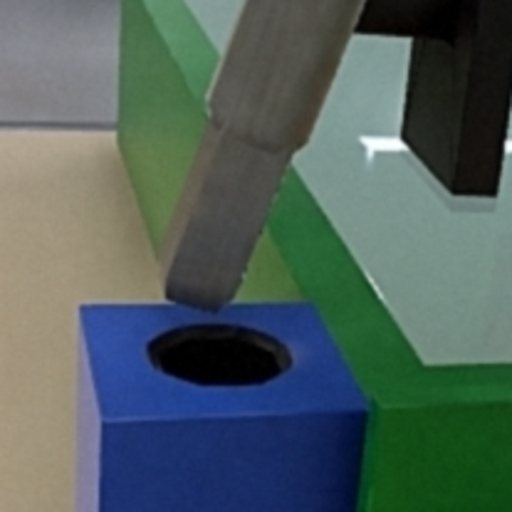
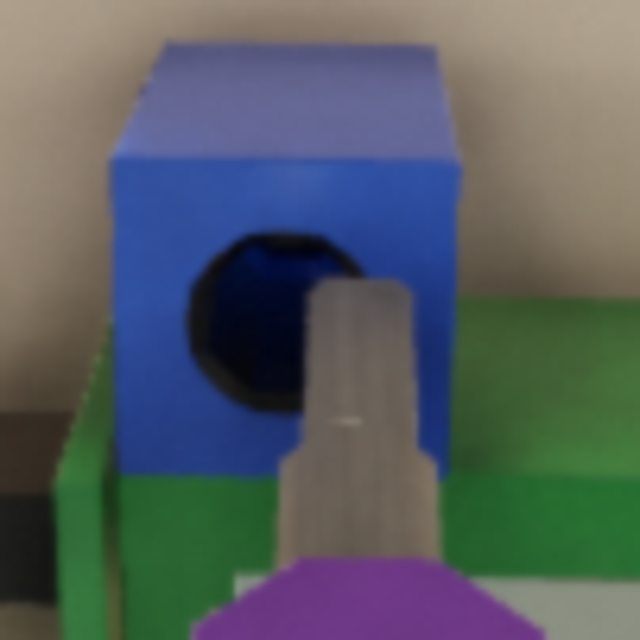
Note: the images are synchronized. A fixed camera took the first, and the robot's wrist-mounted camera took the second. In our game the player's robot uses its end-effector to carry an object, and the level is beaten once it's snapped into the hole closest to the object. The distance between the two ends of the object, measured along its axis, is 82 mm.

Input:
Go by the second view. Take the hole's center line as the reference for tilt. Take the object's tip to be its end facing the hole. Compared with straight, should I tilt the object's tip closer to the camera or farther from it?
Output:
Farther from the camera.

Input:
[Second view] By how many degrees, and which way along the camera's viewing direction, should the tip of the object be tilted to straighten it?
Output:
17° away from the camera

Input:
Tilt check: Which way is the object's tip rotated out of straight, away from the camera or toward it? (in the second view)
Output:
The tip is rotated 17° toward the camera.

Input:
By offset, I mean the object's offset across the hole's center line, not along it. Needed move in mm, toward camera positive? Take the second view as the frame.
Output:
-3.1 mm

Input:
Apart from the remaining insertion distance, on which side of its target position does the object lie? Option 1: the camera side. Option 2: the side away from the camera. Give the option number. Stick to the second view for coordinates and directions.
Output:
1

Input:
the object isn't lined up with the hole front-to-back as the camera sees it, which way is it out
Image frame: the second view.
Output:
forward, toward the camera

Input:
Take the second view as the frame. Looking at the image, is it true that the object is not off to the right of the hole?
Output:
No

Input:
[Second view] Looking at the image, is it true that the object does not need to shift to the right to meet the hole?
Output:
Yes
